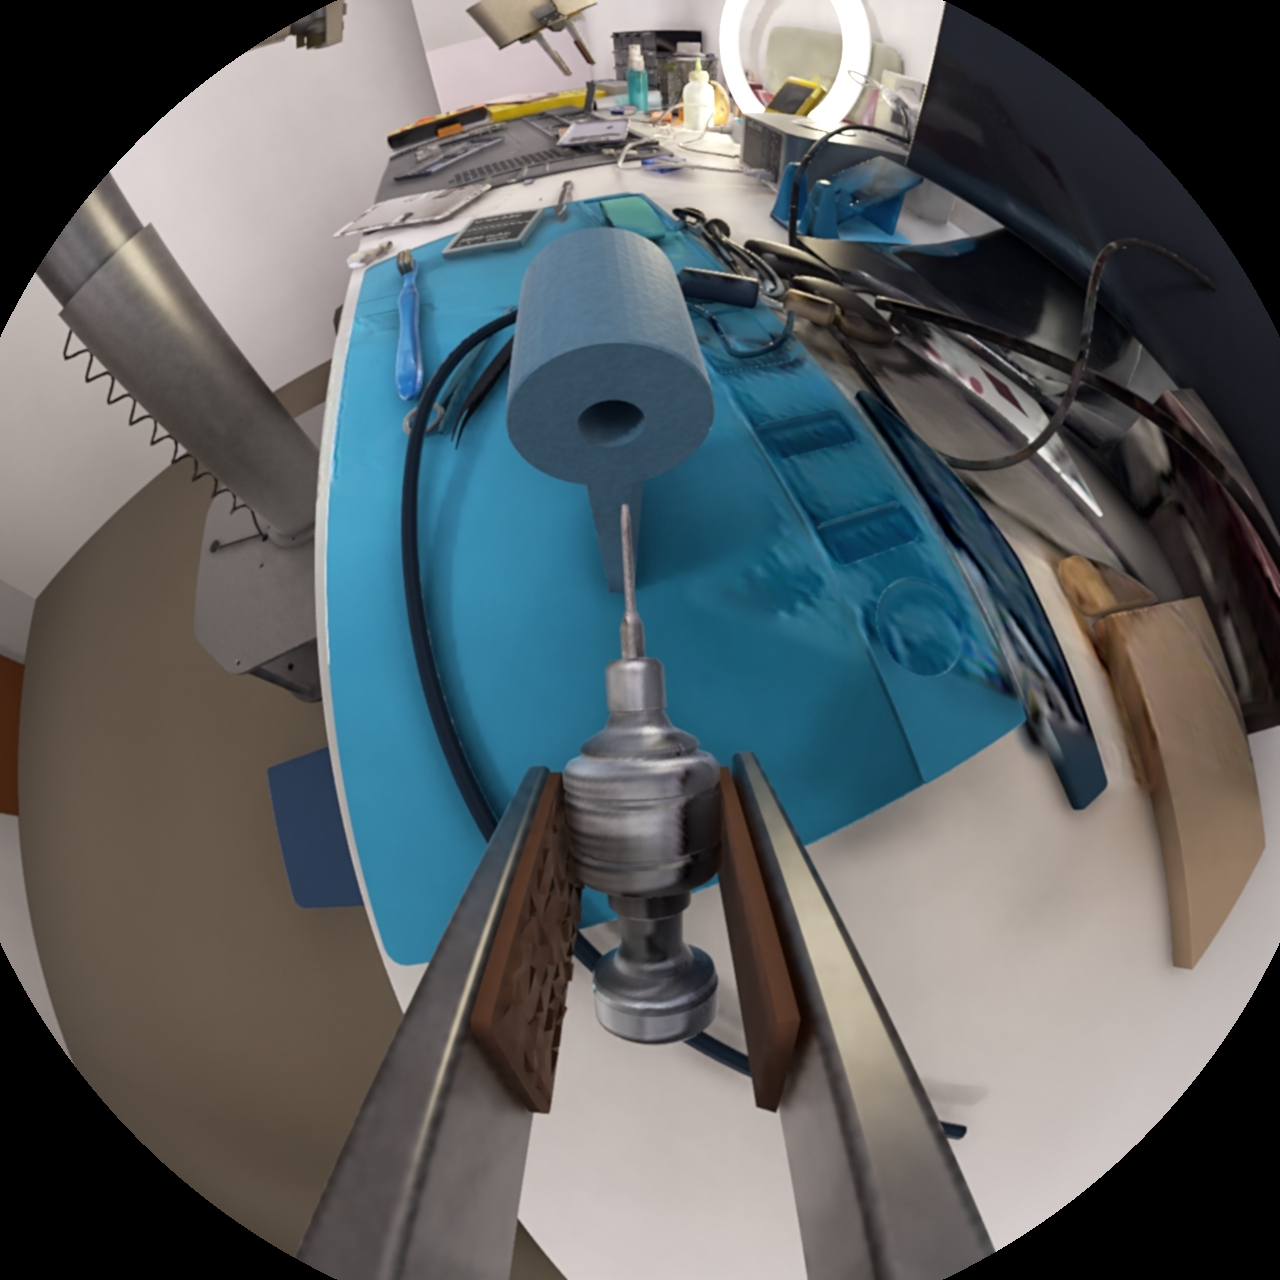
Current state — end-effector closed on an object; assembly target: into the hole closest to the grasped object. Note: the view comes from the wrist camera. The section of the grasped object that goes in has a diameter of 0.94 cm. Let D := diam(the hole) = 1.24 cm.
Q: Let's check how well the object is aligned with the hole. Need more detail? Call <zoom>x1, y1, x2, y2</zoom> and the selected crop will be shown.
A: <zoom>390, 330, 750, 690</zoom>
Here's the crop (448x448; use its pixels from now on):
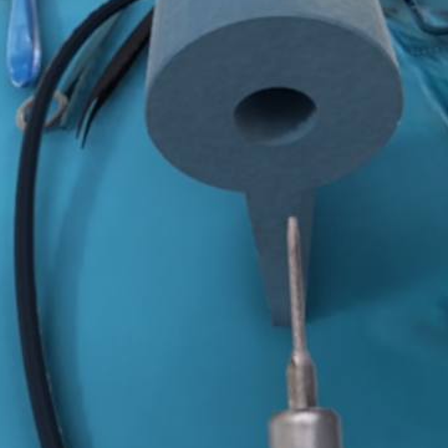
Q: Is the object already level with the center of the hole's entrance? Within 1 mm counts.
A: No
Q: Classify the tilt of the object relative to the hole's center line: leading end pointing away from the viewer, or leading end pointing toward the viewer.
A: Toward
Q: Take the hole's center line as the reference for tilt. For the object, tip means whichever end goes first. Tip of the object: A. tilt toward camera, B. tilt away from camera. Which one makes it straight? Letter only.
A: B
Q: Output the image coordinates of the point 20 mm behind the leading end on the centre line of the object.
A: (300, 361)
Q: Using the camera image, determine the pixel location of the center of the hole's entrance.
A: (275, 117)
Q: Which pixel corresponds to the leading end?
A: (292, 216)
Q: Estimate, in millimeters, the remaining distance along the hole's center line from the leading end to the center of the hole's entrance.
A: 15 mm
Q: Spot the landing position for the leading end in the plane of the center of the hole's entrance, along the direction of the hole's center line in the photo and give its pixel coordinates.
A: (284, 135)
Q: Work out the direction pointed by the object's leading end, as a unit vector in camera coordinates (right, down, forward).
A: [-0.06, -0.99, 0.09]
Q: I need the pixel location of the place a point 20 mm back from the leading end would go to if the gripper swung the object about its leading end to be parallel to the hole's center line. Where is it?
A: (306, 351)
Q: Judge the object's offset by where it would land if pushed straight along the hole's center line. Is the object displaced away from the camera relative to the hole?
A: Yes
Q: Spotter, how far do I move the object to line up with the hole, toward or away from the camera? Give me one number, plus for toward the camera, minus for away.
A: +4 mm
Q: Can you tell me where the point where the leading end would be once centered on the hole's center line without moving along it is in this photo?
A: (282, 199)
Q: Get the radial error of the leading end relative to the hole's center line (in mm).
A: 4
